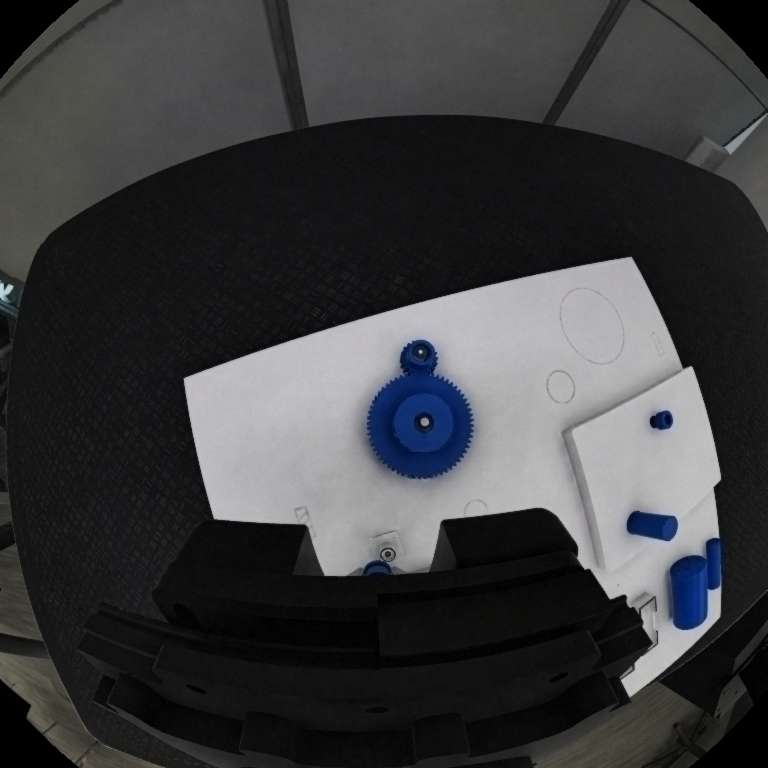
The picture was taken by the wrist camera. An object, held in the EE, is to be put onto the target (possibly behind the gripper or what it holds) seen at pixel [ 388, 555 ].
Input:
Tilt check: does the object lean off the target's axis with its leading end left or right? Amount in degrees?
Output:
Hard to tell from this view: probably between 11° left and 22° right. I'd look again from closer, or from another side.

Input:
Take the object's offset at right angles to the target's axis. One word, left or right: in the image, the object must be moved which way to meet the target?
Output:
right

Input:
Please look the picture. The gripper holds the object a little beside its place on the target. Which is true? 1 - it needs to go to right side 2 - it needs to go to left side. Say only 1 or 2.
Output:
1

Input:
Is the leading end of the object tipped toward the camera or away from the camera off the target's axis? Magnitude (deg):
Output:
Hard to tell from this view: somewhere between 16° toward and 17° away. I'd look again from closer, or from another side.

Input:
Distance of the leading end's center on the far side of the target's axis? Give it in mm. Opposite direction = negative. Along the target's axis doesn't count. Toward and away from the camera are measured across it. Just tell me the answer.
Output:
4

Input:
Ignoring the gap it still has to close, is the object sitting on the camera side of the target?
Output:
No
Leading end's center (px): x=377, y=573
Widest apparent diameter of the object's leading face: 30 px
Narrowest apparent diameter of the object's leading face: 26 px
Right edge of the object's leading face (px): x=392, y=572
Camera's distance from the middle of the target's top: 19.1 cm
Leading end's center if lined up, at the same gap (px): x=389, y=565
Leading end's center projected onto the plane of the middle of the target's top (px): x=377, y=562
